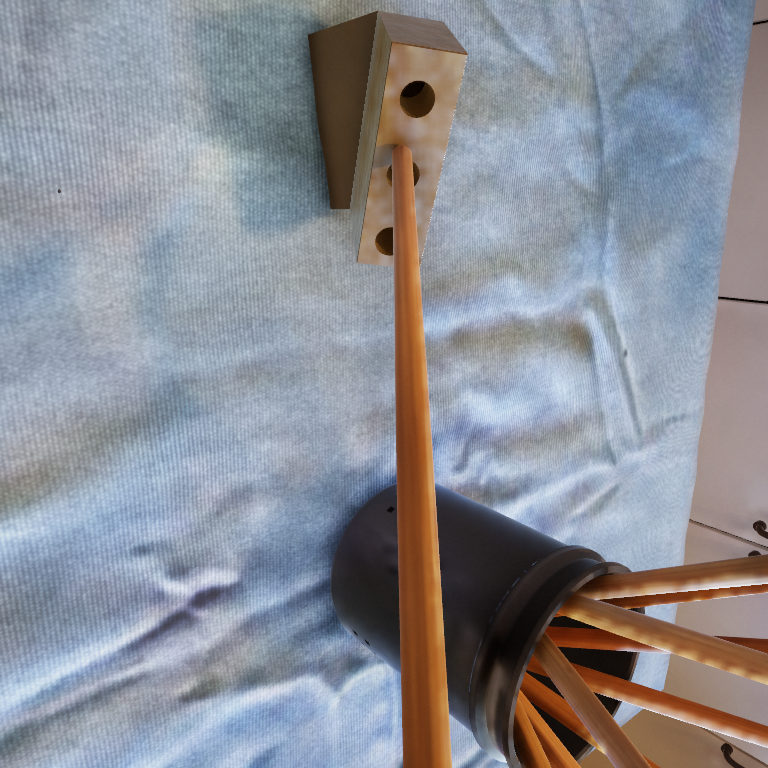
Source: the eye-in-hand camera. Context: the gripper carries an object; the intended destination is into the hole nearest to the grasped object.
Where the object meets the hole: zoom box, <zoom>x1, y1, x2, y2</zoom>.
<zoom>340, 70, 470, 200</zoom>
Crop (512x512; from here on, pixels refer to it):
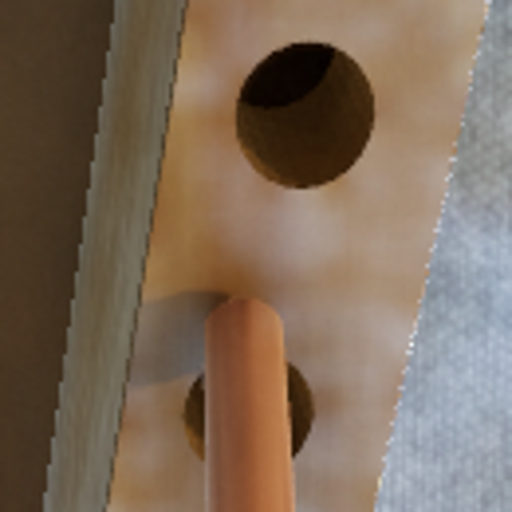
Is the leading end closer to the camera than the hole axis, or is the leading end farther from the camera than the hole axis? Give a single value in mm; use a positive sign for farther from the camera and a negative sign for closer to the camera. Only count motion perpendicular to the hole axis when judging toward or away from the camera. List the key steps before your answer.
Leading end at (242, 321), hole at (248, 415)
Gap along the axis ≈ 0.7 mm
Pushed straight in, it lands at (241, 318)
Its miss has a component of 93.7 px closer to the camera
Scale that way ≈ 13.33 px/mm
Offset = 93.7 / 13.33 = 7.0 mm
So: -7.0
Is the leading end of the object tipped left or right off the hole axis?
right
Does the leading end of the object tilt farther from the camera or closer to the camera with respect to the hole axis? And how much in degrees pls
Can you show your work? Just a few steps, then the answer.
Leading end at (242, 321)
20 mm back along its center line: (250, 505)
If it were straight, that would be at (278, 432)
The difference has a component of 64.0 px farther from the camera
At about 14.21 px/mm, that's 64.0 / 14.21 = 4.5 mm
Its back end leans asin(4.5 / 20) = 13° that way, so its leading end points closer to the camera
So: closer, 13°
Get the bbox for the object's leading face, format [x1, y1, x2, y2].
[202, 287, 282, 356]
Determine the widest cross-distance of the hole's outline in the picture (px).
134 px
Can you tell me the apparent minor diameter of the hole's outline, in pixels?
125 px
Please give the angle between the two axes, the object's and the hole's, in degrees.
16°
